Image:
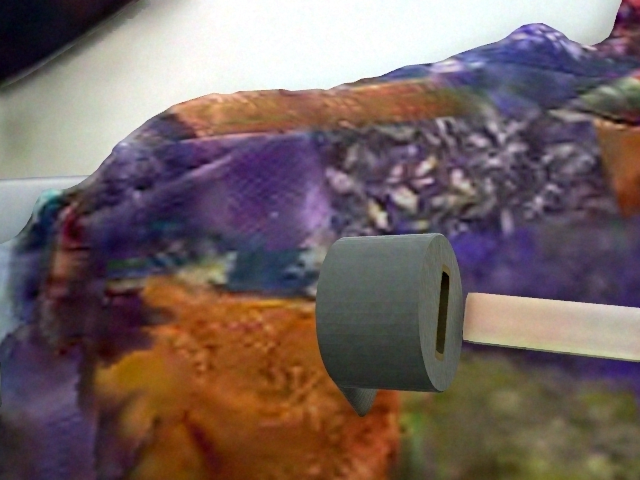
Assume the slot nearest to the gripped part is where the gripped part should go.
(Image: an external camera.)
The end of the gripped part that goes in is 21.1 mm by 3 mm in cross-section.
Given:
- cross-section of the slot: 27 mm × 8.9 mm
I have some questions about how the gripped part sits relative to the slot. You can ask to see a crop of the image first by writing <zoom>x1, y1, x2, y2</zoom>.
<zoom>350, 190, 640, 480</zoom>
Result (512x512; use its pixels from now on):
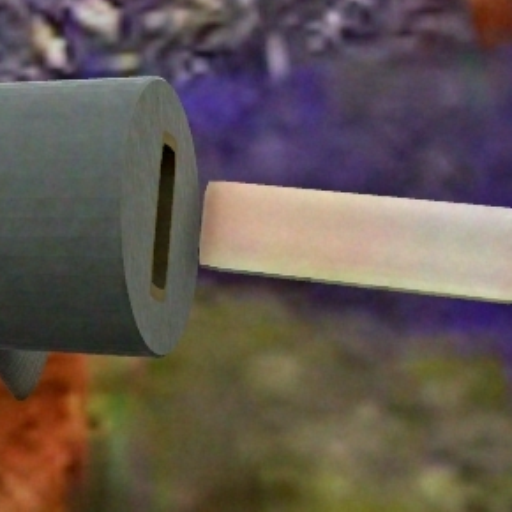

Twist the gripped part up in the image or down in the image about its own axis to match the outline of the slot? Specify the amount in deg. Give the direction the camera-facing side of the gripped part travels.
Down, 20°

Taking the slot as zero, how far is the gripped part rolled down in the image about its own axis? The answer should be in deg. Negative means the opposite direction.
-20

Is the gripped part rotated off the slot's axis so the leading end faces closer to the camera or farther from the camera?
Closer

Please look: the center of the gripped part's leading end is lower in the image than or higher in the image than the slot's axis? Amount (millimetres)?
Lower, 1.3 mm

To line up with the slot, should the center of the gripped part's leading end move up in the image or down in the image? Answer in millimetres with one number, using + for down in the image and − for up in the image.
-1.3

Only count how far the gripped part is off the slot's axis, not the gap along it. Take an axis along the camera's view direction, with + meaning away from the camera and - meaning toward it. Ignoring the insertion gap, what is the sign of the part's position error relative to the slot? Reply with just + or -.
+

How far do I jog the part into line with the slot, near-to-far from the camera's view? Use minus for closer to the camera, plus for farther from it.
-20.9 mm

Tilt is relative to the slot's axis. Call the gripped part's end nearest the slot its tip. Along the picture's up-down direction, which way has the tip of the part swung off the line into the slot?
Upward

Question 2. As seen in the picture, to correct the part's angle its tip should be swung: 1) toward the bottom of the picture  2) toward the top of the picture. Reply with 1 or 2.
1
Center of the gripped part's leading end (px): [200, 222]
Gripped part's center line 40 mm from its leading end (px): [418, 245]
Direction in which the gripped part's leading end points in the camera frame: [-0.95, -0.07, 0.30]

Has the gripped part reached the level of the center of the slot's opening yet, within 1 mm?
Yes
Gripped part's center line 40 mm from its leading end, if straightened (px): [418, 224]
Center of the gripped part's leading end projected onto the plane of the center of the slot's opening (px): [195, 222]
